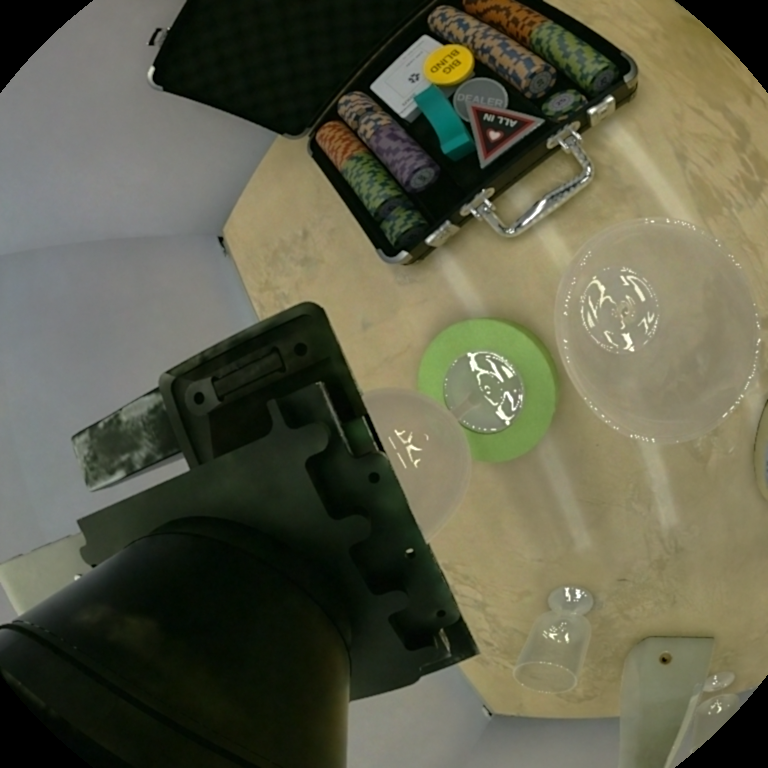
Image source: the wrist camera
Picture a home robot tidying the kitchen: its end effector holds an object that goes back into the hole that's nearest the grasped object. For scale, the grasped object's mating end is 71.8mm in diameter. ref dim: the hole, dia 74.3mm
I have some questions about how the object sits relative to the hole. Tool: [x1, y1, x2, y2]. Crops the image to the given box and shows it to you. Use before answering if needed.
[370, 290, 610, 530]
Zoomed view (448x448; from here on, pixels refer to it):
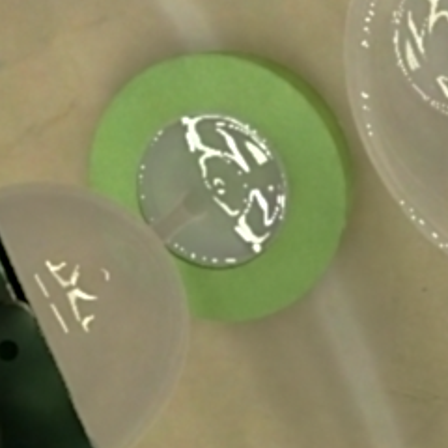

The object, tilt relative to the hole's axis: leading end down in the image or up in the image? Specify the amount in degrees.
1 deg up

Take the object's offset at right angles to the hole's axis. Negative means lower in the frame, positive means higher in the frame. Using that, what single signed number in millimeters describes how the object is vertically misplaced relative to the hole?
+5.7 mm

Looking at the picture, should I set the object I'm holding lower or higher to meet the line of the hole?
lower

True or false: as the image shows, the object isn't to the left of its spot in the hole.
True

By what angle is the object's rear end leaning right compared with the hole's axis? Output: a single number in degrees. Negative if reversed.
+1

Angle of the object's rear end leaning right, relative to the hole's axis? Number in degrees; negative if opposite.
+1
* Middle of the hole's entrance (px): [207, 195]
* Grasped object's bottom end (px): [211, 188]
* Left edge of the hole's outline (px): [136, 180]
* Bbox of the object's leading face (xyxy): [140, 109, 289, 263]
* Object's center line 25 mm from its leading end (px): [192, 205]
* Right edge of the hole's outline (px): [284, 210]
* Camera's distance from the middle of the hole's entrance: 29.0 cm
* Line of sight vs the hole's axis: 25 deg
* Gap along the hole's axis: 7.1 mm
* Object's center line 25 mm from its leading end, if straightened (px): [191, 204]
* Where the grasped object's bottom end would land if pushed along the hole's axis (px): [216, 184]
